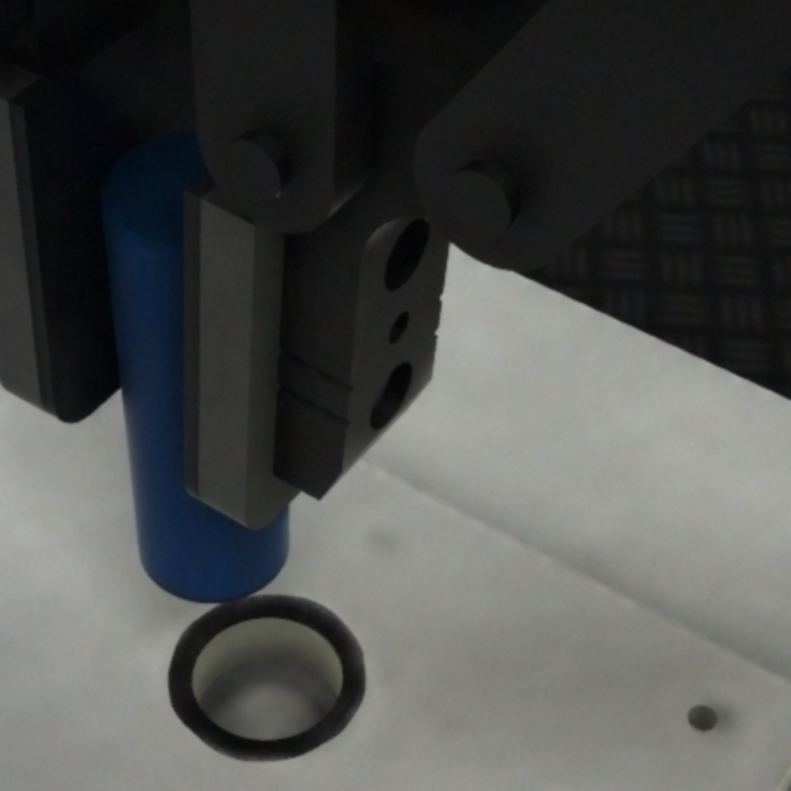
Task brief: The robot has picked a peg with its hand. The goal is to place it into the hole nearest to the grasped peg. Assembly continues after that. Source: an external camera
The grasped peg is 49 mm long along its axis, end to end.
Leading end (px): (214,545)
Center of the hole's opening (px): (267,675)
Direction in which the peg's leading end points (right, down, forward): [-0.03, 0.65, 0.76]
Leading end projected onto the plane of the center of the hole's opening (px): (223,680)
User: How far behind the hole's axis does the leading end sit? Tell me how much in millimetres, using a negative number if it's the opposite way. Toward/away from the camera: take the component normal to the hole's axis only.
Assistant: -0.3
